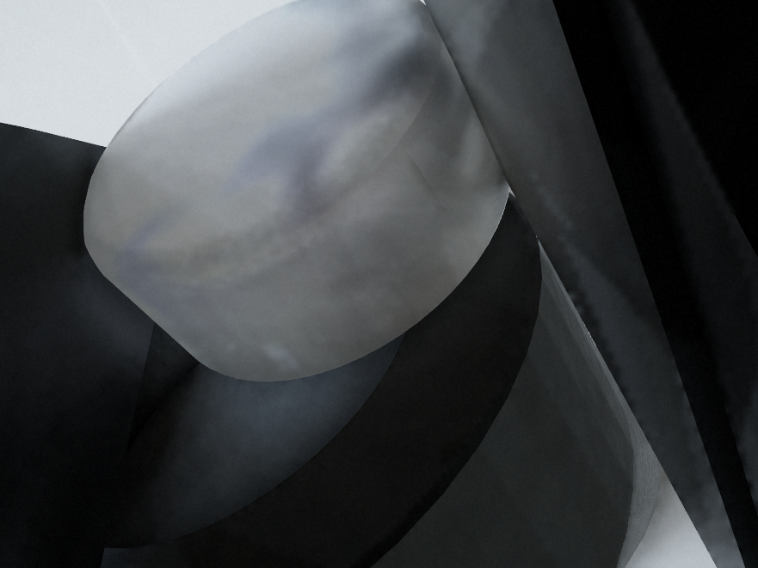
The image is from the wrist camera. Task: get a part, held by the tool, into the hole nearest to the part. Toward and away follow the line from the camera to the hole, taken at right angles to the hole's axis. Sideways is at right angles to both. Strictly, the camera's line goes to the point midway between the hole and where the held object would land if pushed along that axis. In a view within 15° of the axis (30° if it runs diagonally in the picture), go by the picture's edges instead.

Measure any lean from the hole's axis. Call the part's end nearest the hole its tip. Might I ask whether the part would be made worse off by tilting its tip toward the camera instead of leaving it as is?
No
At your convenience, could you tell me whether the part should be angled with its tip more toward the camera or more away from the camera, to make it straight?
Toward
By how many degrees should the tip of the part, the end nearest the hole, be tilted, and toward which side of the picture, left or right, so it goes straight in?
4° to the left
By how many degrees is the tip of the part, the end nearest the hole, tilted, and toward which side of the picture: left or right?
4° to the right
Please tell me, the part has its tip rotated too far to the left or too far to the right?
Too far to the right.
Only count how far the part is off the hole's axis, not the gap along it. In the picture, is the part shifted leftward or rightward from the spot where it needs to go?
It's shifted rightward.
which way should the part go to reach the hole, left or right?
left
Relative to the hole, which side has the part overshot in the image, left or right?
Right
